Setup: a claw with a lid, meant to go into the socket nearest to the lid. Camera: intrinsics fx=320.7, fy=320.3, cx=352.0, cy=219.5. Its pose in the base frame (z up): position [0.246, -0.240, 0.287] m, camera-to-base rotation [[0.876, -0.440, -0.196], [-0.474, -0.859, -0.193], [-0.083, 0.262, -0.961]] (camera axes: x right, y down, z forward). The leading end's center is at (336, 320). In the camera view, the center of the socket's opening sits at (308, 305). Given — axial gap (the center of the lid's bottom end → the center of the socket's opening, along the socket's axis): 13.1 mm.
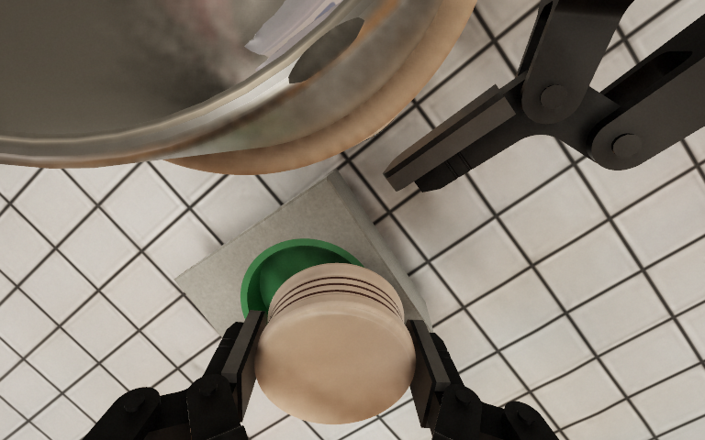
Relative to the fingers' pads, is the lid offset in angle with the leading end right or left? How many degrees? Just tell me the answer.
0°

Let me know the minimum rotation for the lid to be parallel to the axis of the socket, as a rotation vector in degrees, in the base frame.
[-10, -2, 0]

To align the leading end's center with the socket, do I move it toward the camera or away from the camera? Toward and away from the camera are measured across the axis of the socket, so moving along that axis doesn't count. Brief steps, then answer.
Leading end at (336, 320), socket at (308, 305)
Gap along the axis ≈ 13.1 mm
Pushed straight in, it lands at (339, 306)
Its miss has a component of 8.6 px toward the camera
Scale that way ≈ 1.69 px/mm
Offset = 8.6 / 1.69 = 5.1 mm
Answer: Away

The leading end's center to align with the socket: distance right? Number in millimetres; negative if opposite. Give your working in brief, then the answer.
Leading end at (336, 320), socket at (308, 305)
Gap along the axis ≈ 13.1 mm
Pushed straight in, it lands at (339, 306)
Its miss has a component of 29.9 px right
Scale that way ≈ 1.91 px/mm
Offset = 29.9 / 1.91 = 15.7 mm
Answer: -15.7

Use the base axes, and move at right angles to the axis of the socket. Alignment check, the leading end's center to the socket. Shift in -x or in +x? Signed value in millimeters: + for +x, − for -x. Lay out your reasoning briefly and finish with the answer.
Move right ≈ -15.6 mm, along [0.70, -0.72, 0.00]
Move away from the camera ≈ 5.1 mm, along [-0.72, -0.70, 0.00]
x: -15.6 × 0.7 + 5.1 × -0.72 = -14.6 mm
Answer: -14.6

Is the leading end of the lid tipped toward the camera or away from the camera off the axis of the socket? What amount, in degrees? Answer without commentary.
Toward, 6°

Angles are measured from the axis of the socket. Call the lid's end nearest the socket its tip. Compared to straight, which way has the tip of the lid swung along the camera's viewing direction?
Toward the camera

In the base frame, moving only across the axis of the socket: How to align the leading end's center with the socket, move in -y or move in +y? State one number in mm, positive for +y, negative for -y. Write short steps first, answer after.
Move right ≈ -15.6 mm, along [0.70, -0.72, 0.00]
Move away from the camera ≈ 5.1 mm, along [-0.72, -0.70, 0.00]
y: -15.6 × -0.72 + 5.1 × -0.7 = 7.7 mm
Answer: 7.7

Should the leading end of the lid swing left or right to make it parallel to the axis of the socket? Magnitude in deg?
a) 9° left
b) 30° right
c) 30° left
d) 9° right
d

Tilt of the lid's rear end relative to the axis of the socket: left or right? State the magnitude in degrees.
Right, 9°

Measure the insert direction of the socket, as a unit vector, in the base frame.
[0.00, 0.00, -1.00]

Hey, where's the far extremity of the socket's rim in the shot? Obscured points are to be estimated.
(293, 355)

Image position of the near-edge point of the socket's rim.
(326, 248)

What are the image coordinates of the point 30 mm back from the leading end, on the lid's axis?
(335, 372)

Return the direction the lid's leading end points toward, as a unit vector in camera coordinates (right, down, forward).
[-0.04, -0.39, 0.92]
